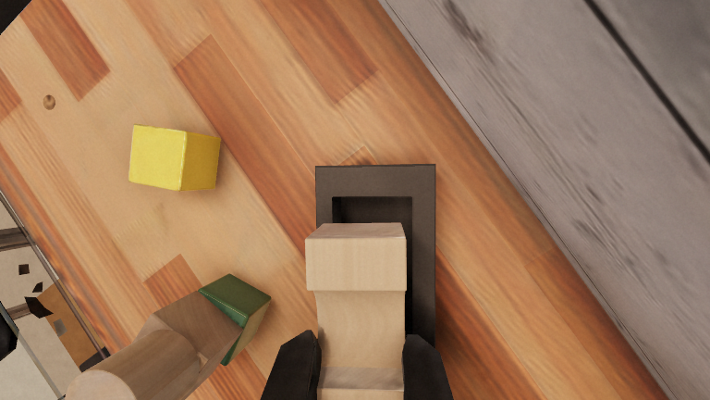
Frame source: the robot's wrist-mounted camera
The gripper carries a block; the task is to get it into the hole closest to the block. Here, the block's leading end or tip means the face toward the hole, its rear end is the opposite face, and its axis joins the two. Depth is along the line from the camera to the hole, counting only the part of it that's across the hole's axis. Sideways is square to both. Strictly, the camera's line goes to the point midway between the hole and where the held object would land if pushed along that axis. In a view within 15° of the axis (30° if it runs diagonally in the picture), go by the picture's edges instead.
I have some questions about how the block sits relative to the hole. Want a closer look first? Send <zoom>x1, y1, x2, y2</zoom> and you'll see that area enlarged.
<zoom>200, 50, 550, 400</zoom>
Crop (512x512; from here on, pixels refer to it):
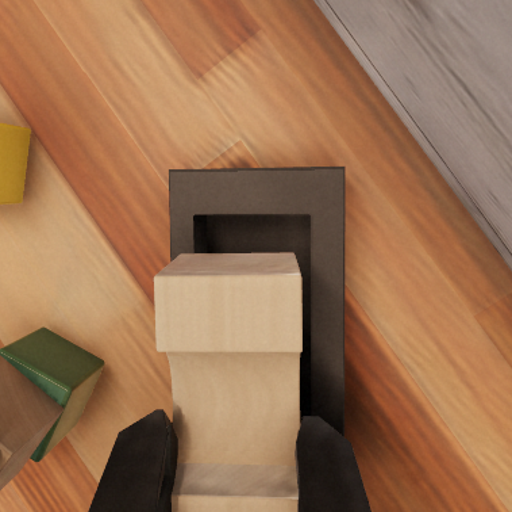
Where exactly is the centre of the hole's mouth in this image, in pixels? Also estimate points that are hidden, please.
(251, 328)
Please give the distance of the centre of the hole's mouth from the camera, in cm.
14.7 cm
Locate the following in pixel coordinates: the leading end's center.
(239, 370)
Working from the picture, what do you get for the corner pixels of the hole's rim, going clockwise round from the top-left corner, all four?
(193, 214), (310, 214), (311, 444), (197, 435)
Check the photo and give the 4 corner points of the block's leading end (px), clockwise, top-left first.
(179, 253), (294, 252), (298, 484), (187, 481)
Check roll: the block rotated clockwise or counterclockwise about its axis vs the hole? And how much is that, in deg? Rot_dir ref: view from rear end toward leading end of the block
Counterclockwise, 1°
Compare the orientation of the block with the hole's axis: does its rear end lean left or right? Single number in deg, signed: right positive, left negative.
5
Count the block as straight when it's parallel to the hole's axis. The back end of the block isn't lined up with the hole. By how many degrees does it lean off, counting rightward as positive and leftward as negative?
+5°
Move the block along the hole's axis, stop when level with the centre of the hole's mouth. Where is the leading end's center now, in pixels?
(246, 352)
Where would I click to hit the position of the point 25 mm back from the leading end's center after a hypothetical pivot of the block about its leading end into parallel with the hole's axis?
(221, 413)
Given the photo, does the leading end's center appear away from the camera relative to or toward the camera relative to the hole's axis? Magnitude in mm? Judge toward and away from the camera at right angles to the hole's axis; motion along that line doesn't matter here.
Away, 7.0 mm
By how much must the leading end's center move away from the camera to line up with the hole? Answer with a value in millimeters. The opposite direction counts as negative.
-7.0
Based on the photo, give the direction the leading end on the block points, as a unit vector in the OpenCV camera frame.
[0.09, -0.08, 0.99]
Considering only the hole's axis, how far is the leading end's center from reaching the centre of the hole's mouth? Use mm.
13.7 mm
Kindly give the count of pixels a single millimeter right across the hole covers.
3.6
